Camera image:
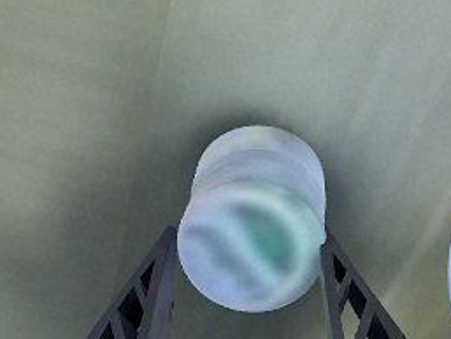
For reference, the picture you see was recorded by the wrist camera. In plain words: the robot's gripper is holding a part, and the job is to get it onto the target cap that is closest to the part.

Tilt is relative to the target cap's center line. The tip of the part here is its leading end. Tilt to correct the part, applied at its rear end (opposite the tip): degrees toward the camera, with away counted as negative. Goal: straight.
-12°
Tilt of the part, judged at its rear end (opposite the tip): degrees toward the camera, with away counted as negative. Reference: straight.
12°
